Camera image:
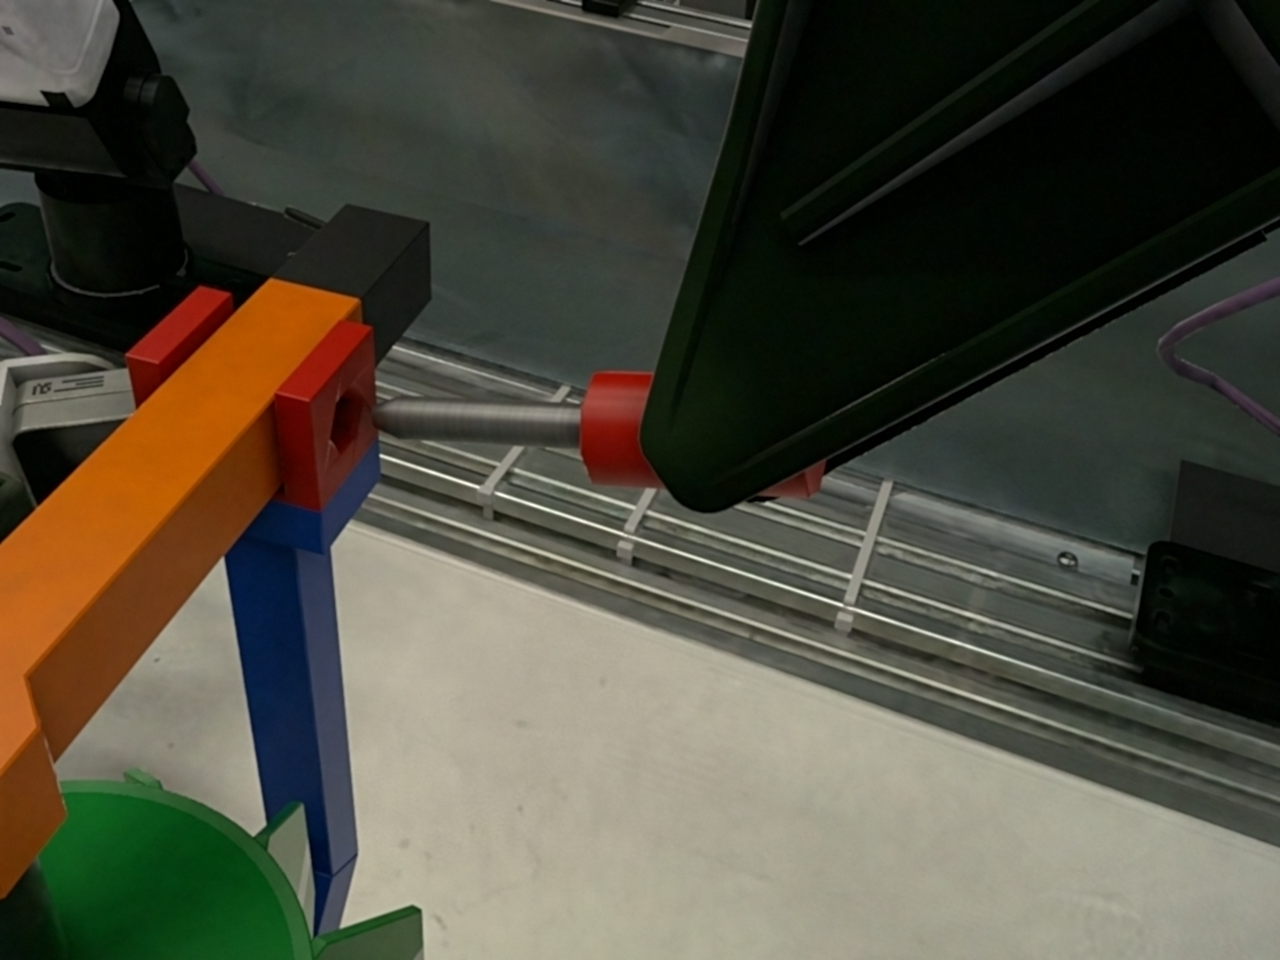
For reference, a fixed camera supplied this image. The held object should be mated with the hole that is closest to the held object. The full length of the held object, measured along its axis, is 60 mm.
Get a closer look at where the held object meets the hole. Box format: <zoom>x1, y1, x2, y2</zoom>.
<zoom>270, 230, 610, 570</zoom>
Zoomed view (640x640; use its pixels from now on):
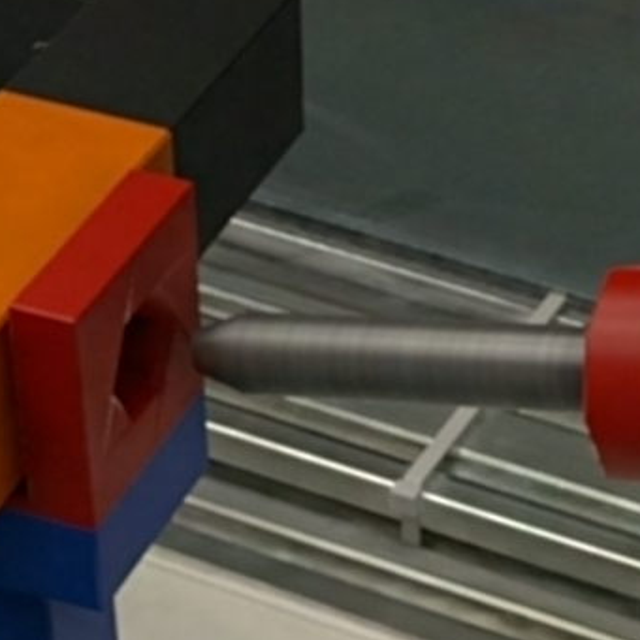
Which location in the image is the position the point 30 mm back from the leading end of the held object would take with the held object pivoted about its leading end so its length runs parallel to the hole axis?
(597, 451)
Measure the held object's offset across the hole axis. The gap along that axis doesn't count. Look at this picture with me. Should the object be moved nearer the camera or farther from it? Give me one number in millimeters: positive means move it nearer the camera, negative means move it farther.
+5 mm
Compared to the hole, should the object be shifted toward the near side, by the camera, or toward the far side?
Toward the near side, 5 mm.
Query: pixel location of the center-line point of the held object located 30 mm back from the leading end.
(592, 370)
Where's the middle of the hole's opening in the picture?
(144, 355)
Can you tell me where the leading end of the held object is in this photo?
(199, 350)
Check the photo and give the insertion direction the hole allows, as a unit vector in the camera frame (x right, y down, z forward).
[-0.95, -0.24, 0.18]
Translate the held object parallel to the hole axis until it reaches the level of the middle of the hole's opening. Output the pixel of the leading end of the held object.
(174, 344)
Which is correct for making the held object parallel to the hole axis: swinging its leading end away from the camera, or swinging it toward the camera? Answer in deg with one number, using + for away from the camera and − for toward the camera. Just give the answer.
-9
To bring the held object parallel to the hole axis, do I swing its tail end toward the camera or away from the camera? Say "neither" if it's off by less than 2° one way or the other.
Away
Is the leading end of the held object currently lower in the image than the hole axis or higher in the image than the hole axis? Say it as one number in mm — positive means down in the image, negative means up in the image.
-1
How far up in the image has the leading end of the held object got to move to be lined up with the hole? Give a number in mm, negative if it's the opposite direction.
-1
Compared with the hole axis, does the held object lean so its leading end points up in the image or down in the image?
Down
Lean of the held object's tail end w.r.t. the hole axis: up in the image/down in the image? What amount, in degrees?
Up, 10°
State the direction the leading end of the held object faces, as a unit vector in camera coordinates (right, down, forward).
[-0.95, -0.06, 0.32]
